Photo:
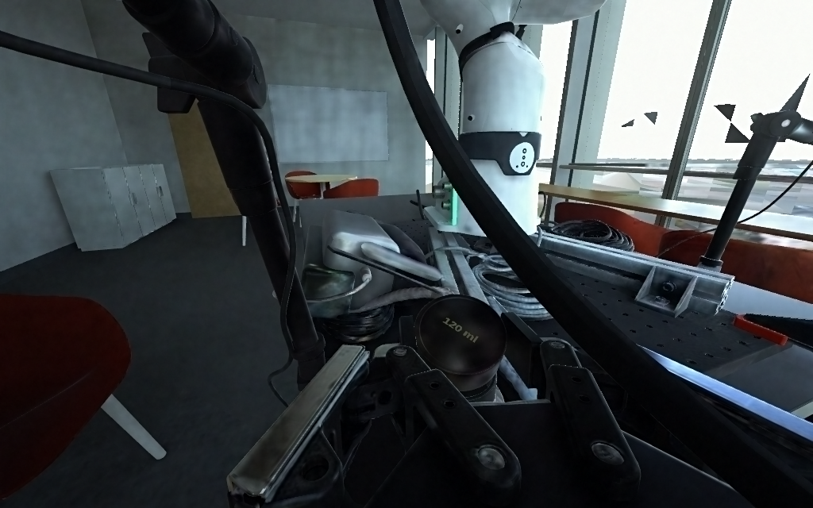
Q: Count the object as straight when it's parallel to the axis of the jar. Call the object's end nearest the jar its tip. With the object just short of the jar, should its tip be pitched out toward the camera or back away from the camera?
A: Out toward the camera

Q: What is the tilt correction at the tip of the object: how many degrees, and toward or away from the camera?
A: 22° toward the camera

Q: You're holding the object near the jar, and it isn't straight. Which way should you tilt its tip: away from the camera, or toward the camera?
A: toward

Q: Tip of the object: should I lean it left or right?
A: Right.

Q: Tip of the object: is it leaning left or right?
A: Left.

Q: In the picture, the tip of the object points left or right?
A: left
